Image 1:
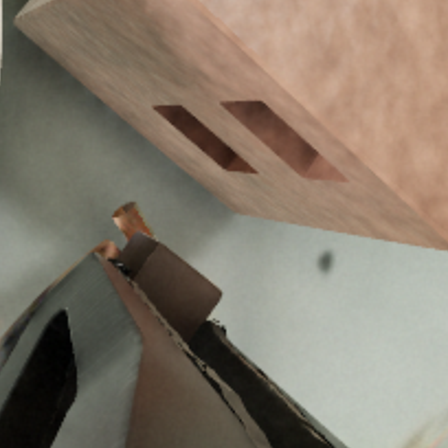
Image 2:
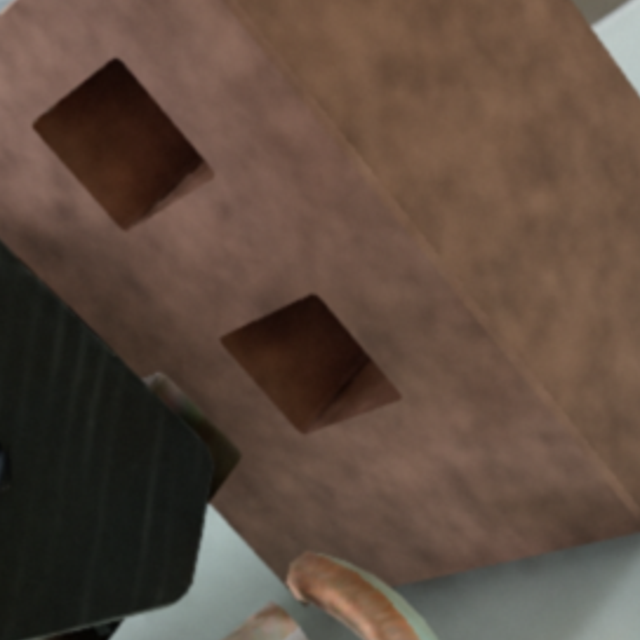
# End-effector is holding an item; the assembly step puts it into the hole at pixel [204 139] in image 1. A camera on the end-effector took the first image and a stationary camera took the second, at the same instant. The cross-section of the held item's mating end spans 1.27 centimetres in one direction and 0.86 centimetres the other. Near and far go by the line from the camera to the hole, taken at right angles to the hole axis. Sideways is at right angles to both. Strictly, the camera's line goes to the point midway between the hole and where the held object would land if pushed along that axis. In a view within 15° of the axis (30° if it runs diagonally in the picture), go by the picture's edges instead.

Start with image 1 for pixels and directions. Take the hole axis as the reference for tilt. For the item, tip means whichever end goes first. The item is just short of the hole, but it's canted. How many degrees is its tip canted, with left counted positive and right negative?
-2°
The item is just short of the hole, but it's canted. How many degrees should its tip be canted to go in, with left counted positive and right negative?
+2°
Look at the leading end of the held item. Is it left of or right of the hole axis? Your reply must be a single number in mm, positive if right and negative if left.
7.0
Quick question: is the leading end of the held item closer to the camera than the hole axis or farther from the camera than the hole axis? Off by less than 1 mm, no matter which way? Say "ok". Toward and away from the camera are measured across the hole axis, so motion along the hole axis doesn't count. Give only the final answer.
Closer
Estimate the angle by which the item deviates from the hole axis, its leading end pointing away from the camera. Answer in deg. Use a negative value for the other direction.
-4
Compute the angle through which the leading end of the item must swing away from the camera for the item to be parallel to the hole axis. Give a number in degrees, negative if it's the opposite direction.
4
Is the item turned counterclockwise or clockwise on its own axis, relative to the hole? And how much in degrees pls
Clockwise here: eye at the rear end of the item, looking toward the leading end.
3° clockwise
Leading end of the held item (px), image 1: (181, 260)
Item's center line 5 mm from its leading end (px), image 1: (158, 290)
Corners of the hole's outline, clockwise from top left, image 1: (150, 106), (180, 104), (260, 174), (225, 170)
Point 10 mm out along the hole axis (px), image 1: (163, 196)
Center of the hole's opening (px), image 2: (308, 367)
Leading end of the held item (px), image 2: (163, 425)
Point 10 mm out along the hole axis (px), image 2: (237, 446)
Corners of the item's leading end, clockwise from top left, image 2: (81, 399), (165, 367), (249, 452), (161, 477)
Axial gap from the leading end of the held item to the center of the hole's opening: 16.3 mm
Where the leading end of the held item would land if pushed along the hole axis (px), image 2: (290, 292)
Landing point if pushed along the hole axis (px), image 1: (250, 162)
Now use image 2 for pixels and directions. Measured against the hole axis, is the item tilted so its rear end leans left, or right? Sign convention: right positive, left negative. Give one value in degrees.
4
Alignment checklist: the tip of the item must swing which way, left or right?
right
